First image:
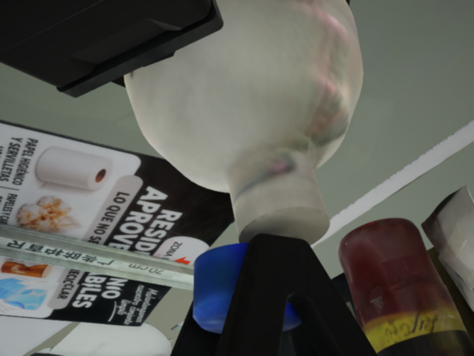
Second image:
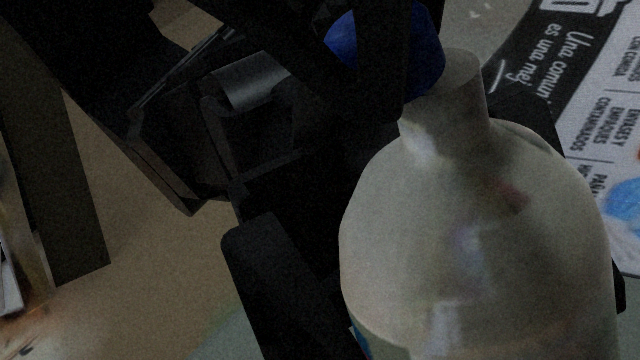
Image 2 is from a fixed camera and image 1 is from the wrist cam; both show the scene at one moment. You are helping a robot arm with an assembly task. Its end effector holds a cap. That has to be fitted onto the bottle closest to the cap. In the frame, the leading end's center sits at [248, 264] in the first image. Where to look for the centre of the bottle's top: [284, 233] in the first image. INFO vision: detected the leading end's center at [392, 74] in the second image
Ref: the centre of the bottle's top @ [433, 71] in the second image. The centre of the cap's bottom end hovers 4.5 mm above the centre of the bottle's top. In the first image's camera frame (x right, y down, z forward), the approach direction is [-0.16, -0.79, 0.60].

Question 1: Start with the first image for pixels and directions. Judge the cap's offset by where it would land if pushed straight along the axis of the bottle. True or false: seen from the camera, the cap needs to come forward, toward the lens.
True

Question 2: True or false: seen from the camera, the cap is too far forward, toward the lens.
False

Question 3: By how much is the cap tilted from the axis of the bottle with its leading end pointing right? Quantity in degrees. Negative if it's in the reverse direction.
9

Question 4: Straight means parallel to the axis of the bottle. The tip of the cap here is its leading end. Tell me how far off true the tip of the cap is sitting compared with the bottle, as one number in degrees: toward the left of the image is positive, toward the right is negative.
-9°

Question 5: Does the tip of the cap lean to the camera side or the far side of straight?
It leans to the camera side, by 5°.

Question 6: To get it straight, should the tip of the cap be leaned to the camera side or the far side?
Lean it 5° to the far side.

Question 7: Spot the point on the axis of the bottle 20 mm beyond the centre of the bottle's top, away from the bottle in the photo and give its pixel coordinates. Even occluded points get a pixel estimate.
[303, 306]

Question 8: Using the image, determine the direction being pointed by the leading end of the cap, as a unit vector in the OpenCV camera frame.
[-0.03, -0.85, 0.52]

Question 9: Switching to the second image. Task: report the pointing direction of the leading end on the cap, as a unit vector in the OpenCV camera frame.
[0.37, 0.70, 0.61]

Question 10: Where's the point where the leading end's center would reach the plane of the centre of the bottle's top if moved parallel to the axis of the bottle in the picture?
[395, 89]

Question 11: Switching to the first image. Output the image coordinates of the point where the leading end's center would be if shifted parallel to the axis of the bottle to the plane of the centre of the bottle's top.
[245, 249]
